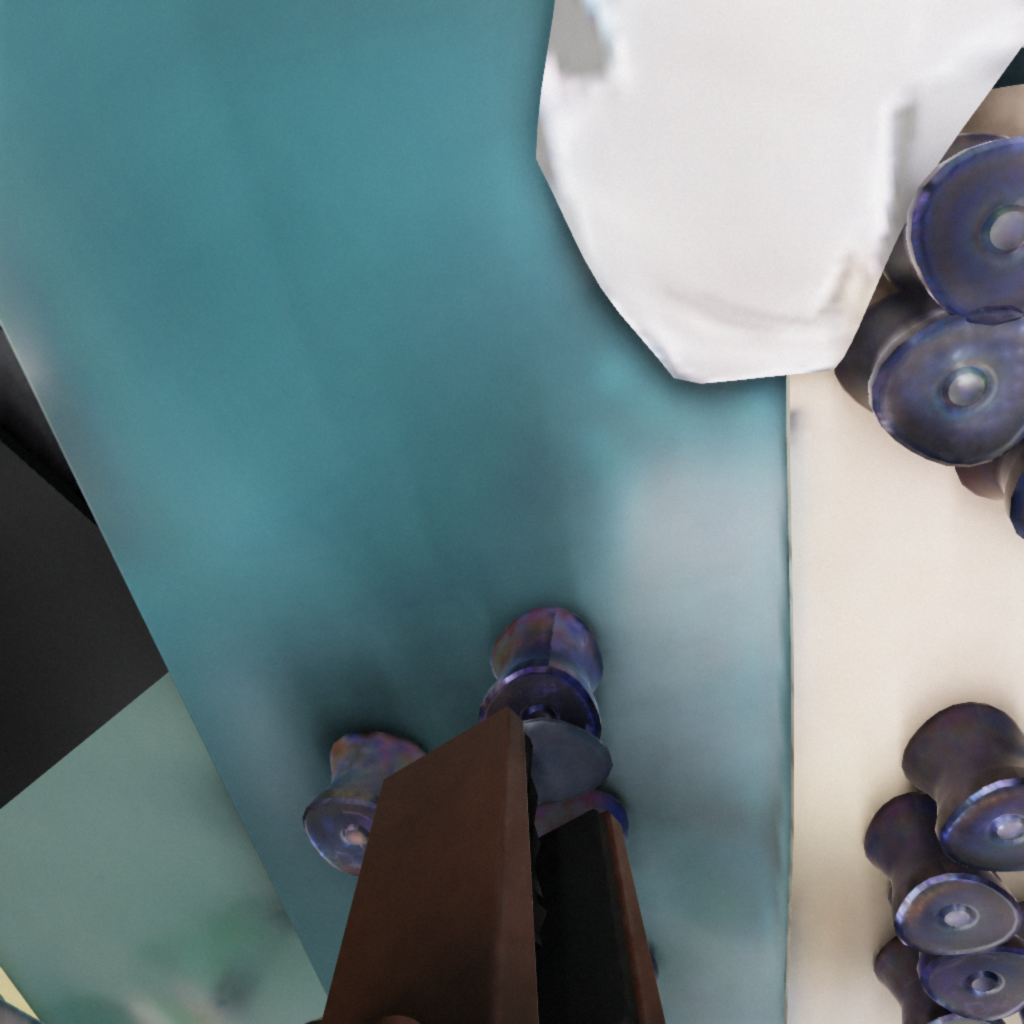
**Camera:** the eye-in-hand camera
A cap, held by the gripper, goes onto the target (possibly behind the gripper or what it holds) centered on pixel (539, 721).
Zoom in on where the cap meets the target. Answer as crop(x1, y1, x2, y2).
crop(370, 590, 680, 900)
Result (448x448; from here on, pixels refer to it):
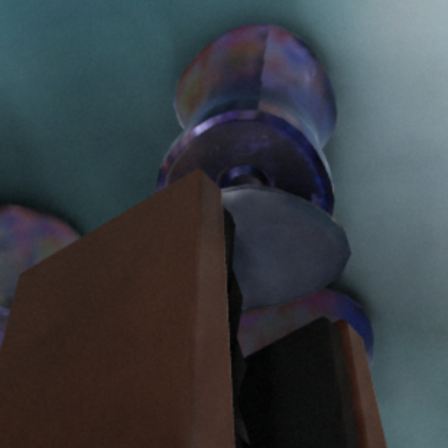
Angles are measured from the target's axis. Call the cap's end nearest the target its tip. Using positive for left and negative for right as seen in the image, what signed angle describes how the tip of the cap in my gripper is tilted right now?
5°
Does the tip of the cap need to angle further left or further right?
Further right
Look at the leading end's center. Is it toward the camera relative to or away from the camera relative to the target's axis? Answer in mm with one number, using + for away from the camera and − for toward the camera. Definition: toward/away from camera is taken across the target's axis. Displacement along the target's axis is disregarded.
-0.4
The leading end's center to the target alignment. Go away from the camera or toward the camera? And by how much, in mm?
away, 0.4 mm
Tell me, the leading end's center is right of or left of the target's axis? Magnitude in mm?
right, 2.8 mm
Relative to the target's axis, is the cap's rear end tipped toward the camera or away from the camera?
away
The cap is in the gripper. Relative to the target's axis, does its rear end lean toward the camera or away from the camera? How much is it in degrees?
away, 3°
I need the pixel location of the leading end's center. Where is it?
(262, 245)
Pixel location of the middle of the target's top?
(245, 189)
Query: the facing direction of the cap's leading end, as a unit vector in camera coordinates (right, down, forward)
[0.03, -0.49, 0.87]
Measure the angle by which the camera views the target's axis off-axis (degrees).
41°
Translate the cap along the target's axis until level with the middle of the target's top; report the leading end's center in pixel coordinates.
(267, 190)
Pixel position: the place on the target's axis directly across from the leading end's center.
(238, 244)
